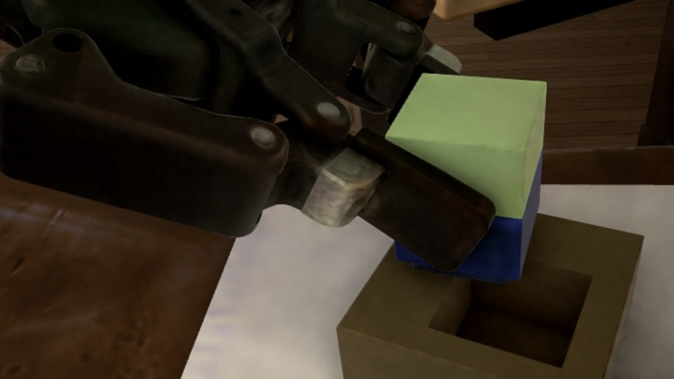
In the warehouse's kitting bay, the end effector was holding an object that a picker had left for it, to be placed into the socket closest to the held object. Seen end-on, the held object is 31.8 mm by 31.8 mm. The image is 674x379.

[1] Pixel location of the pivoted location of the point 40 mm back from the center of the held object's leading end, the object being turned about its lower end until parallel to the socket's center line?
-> (470, 118)
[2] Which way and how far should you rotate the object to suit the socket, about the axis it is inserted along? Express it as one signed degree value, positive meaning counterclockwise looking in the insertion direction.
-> -7°
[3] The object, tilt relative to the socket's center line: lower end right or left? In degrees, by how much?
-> Right, 1°
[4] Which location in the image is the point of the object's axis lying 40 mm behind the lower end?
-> (468, 118)
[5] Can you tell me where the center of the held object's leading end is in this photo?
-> (469, 245)
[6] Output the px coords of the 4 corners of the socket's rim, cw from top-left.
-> (471, 246), (593, 275), (561, 368), (427, 327)
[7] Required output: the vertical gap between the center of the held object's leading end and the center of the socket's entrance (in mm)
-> 1.4 mm
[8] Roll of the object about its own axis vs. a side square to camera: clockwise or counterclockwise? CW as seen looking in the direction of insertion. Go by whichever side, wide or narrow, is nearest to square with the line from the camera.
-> Clockwise
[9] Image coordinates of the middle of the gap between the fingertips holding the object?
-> (500, 199)
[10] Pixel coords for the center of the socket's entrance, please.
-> (512, 301)
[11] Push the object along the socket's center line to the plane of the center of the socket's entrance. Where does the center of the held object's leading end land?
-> (469, 249)
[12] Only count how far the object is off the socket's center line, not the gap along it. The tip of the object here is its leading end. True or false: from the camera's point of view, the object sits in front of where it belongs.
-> False
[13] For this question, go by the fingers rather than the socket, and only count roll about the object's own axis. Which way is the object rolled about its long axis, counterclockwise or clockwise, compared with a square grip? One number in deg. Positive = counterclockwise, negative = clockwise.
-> +6
